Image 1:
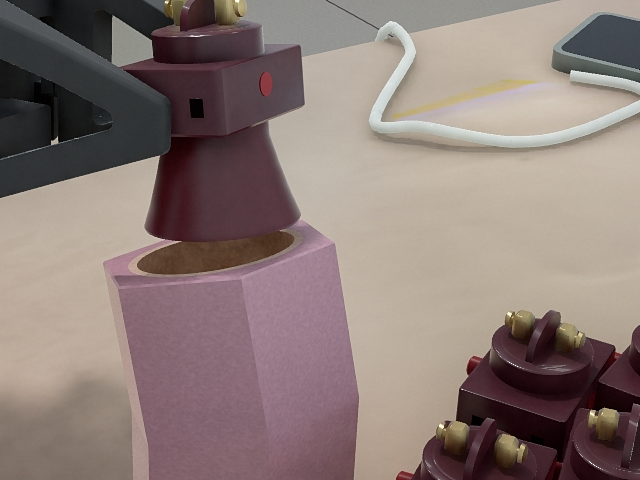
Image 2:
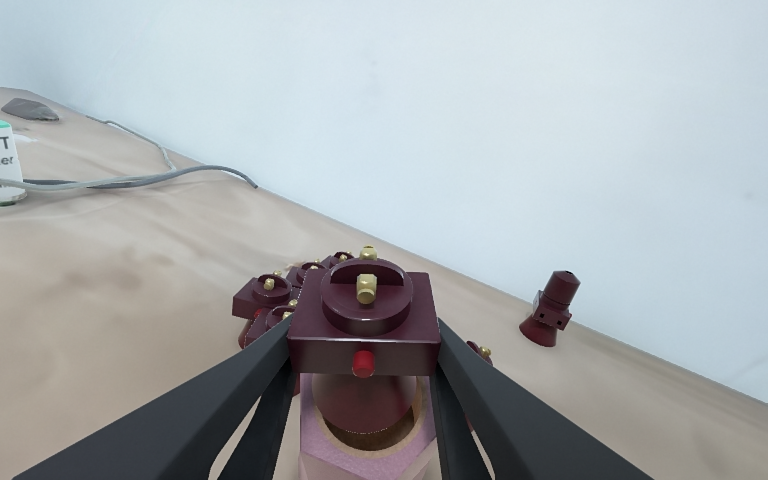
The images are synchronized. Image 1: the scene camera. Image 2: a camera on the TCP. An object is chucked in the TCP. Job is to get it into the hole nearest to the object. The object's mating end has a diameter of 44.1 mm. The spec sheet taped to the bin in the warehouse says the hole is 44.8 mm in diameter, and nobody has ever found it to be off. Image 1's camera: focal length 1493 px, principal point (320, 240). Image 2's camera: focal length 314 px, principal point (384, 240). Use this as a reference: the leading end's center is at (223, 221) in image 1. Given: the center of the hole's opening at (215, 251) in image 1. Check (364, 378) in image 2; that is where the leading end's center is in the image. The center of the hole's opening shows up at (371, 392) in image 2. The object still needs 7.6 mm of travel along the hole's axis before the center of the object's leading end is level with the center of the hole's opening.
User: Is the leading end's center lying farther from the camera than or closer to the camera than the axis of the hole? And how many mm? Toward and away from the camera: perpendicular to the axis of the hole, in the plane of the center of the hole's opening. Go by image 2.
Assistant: Farther, 1.9 mm
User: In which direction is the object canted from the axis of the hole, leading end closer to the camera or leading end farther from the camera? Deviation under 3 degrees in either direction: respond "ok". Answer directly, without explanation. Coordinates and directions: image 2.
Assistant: Closer
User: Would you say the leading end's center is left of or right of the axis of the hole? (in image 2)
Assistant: Left
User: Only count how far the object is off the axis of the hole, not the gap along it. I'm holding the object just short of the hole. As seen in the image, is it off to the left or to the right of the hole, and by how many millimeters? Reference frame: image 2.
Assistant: To the left, 3.2 mm
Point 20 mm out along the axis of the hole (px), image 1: (203, 182)
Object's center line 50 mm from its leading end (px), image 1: (208, 44)
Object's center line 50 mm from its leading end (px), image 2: (366, 294)
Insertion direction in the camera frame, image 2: [-0.07, 0.77, 0.64]
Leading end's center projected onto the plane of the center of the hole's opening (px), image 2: (364, 387)
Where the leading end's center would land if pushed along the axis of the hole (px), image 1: (227, 247)
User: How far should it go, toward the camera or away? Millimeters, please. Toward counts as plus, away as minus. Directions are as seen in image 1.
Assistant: +1.6 mm
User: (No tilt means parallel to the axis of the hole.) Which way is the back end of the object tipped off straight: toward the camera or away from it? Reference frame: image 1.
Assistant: The back end is tipped toward the camera.
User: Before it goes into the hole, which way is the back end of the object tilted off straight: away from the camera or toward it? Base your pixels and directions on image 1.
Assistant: The back end is tilted 1.7° toward the camera.
